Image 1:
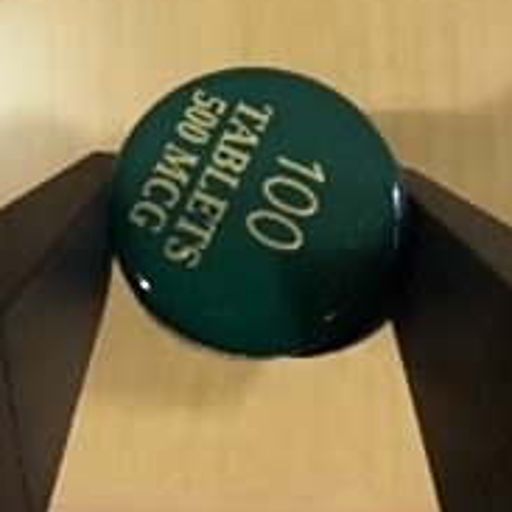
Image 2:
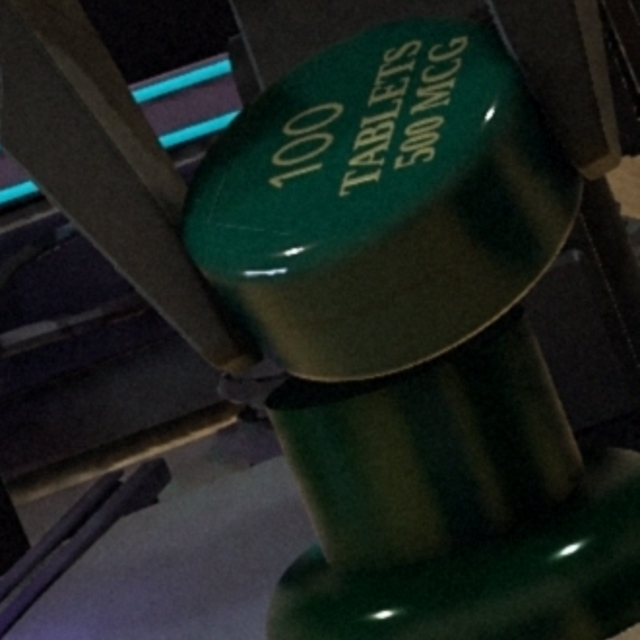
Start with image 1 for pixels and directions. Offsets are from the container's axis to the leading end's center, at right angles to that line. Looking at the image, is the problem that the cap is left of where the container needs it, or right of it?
It's left of it.
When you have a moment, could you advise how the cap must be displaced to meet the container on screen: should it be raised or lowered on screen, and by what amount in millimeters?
Lowered, 9 mm
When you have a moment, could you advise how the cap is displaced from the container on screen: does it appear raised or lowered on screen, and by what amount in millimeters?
Raised, 9 mm
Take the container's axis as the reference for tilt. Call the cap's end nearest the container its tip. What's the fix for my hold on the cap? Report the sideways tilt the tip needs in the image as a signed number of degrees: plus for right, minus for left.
10°
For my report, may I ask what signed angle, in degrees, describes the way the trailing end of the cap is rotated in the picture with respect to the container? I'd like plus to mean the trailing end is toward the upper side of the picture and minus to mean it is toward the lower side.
+24°
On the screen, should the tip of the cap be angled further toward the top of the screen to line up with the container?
Yes
